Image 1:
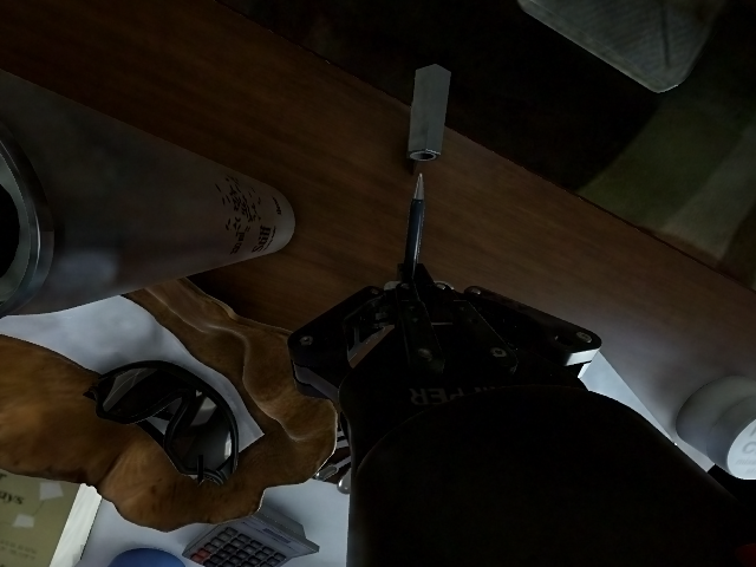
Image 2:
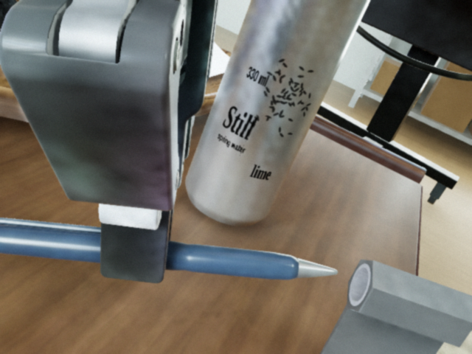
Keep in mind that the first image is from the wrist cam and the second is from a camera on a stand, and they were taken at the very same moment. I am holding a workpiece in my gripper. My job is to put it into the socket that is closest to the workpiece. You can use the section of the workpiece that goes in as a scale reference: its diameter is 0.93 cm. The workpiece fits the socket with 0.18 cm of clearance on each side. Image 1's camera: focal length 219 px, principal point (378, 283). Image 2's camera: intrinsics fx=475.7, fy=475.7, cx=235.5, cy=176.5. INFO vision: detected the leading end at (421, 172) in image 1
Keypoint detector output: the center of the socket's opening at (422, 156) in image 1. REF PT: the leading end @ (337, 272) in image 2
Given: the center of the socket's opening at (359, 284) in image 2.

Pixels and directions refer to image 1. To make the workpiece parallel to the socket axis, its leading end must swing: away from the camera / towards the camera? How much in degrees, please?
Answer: Away, 14°
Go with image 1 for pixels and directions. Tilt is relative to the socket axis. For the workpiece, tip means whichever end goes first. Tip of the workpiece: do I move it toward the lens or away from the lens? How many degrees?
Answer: Away from the lens, 14°
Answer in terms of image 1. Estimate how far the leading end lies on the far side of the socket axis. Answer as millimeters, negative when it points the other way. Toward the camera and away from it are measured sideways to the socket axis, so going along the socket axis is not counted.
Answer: -2
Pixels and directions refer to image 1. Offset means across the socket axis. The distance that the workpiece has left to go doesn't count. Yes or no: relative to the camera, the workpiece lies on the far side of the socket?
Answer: No
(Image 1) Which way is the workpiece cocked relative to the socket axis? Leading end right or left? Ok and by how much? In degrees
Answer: 0°
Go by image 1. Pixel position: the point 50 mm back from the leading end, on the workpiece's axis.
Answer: (412, 250)
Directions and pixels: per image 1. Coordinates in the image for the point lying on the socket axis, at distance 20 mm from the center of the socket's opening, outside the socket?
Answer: (418, 191)
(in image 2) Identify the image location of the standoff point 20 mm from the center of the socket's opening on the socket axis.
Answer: (309, 266)
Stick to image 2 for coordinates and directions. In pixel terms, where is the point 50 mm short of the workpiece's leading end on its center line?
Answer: (200, 258)
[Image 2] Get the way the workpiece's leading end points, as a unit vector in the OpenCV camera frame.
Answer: [0.99, 0.11, 0.04]
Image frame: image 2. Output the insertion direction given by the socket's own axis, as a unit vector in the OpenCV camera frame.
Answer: [0.93, 0.34, 0.10]
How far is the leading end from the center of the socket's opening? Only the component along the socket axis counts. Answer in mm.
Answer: 9 mm
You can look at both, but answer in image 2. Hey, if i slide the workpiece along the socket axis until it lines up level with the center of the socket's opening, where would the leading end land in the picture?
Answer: (361, 280)
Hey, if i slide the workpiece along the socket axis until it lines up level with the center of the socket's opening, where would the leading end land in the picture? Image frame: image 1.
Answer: (422, 155)
